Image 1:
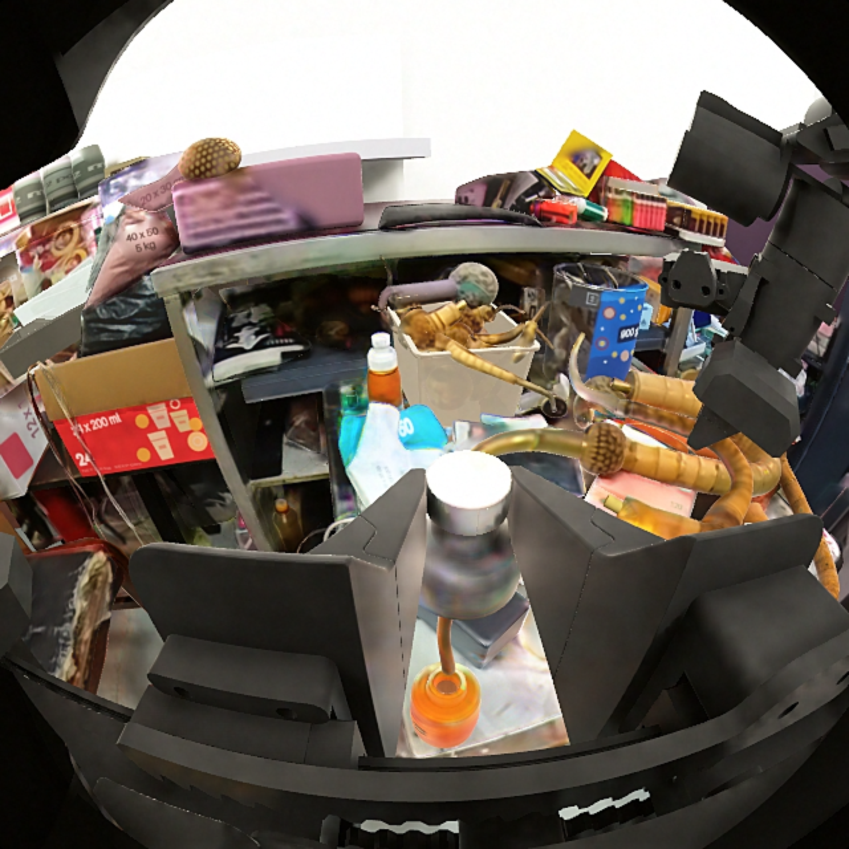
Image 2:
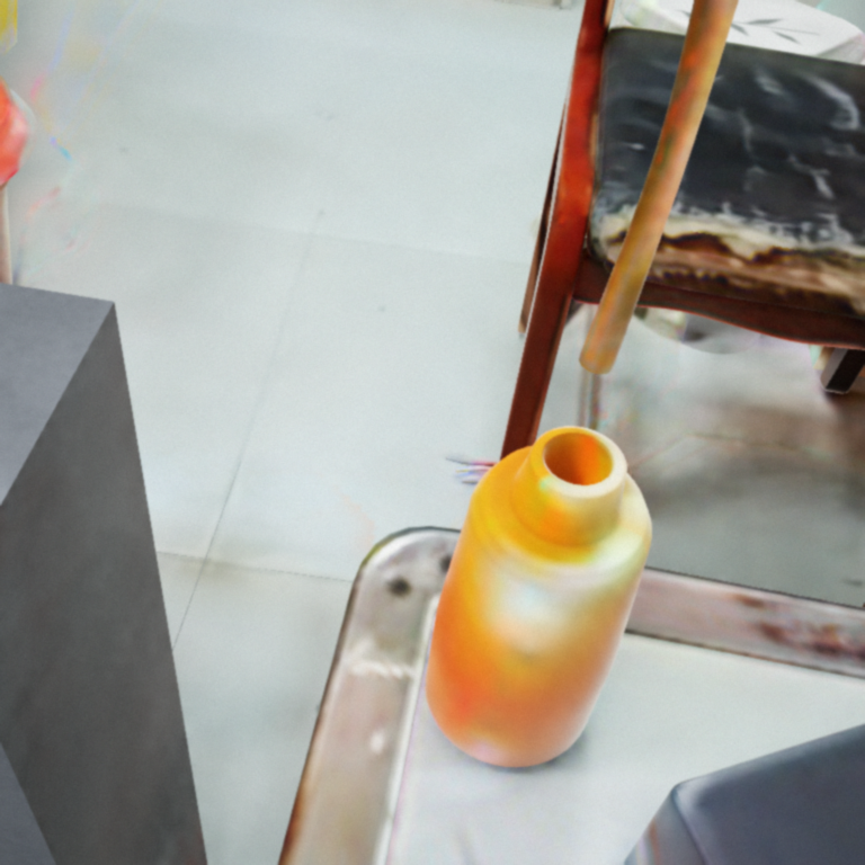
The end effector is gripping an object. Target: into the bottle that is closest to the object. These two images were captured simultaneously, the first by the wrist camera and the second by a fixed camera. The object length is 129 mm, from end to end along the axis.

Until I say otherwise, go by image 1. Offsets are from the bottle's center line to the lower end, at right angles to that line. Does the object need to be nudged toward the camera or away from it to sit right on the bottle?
Away from it

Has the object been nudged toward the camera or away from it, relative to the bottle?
Toward it

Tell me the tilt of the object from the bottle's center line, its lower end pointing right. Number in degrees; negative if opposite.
0

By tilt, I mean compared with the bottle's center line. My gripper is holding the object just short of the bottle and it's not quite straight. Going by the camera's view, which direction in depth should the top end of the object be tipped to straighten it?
Toward the camera

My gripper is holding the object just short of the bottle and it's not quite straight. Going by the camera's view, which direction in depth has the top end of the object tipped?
Away from the camera
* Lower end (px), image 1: (448, 669)
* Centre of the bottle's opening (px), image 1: (447, 681)
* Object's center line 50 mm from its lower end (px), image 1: (452, 623)
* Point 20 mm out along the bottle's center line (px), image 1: (448, 669)
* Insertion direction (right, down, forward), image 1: [0.02, 0.81, 0.58]
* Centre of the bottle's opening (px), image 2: (578, 459)
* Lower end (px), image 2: (595, 365)
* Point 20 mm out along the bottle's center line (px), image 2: (599, 391)
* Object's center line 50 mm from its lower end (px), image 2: (671, 135)
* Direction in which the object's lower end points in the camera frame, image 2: [-0.12, 0.67, 0.74]
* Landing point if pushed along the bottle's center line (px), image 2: (568, 455)
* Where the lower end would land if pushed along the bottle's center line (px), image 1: (447, 685)
